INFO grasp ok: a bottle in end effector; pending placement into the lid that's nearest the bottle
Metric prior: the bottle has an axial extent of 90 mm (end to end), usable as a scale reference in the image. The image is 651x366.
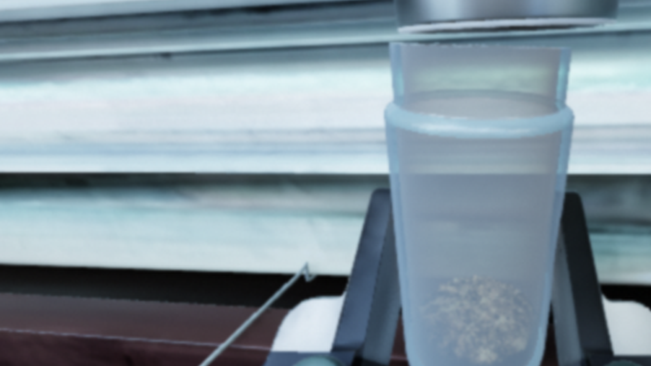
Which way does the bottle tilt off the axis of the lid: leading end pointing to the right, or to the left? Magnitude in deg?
right, 3.5 degrees
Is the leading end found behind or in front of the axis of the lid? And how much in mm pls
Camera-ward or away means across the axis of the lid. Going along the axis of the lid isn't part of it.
Hard to tell from this view: somewhere between 21 mm in front and 8 mm behind. I'd look again from closer, or from another side.
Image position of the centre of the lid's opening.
[504, 29]
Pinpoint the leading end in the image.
[481, 44]
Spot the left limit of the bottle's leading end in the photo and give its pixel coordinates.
[392, 42]
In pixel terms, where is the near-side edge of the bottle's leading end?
[477, 45]
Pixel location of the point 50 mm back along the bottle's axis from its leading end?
[478, 240]
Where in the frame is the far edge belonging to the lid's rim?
[502, 31]
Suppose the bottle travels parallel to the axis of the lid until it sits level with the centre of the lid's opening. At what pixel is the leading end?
[480, 30]
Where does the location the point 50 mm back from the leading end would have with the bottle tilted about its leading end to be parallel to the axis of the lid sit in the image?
[489, 240]
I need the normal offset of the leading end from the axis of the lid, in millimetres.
5 mm
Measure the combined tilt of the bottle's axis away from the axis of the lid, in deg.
3.5 degrees
